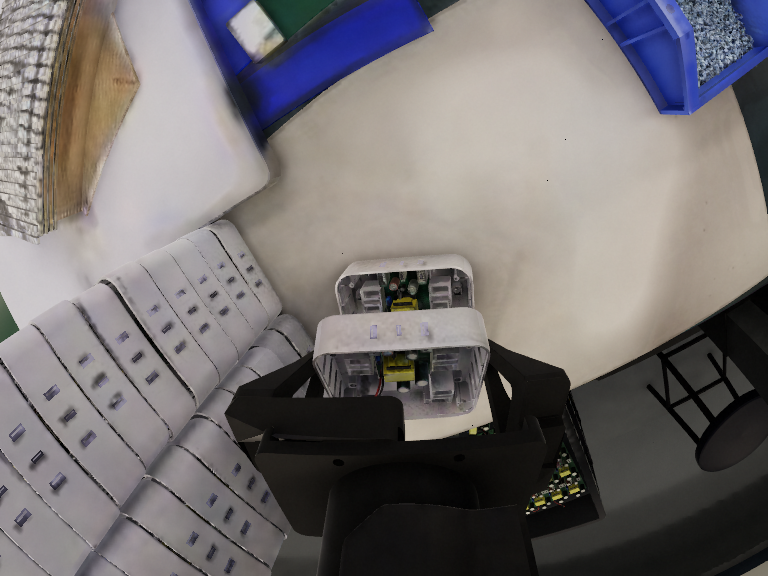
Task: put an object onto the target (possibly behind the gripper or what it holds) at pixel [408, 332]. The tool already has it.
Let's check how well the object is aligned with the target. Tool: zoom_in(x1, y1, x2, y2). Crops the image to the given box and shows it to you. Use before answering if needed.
zoom_in(280, 210, 560, 490)
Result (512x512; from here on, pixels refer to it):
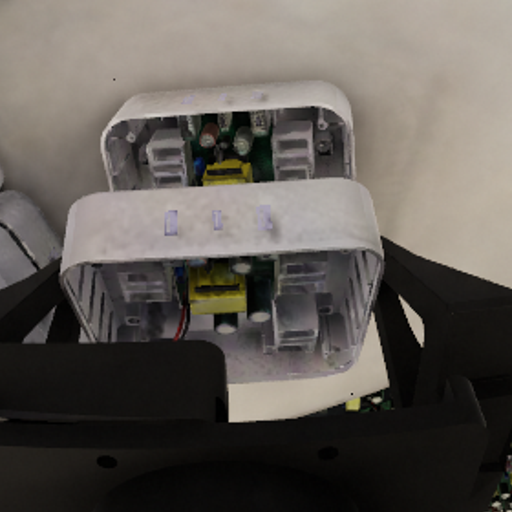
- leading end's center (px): (225, 268)
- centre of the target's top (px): (234, 223)
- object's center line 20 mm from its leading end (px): (226, 320)
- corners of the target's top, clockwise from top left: (92, 117), (352, 98), (361, 317), (139, 319)
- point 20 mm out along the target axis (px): (226, 252)
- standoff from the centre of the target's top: 29.9 mm
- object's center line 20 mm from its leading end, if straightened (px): (215, 304)
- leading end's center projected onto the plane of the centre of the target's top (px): (236, 223)
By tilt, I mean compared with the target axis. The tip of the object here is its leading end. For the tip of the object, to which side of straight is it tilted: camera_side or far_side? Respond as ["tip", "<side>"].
["tip", "camera_side"]
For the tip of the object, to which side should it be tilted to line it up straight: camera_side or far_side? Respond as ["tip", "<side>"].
["tip", "far_side"]
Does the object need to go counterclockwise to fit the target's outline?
Yes
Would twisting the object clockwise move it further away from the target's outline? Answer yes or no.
Yes
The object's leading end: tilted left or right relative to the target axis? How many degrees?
left, 13.9 degrees
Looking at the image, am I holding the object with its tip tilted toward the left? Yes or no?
Yes
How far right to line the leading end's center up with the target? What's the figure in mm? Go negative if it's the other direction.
-0.8
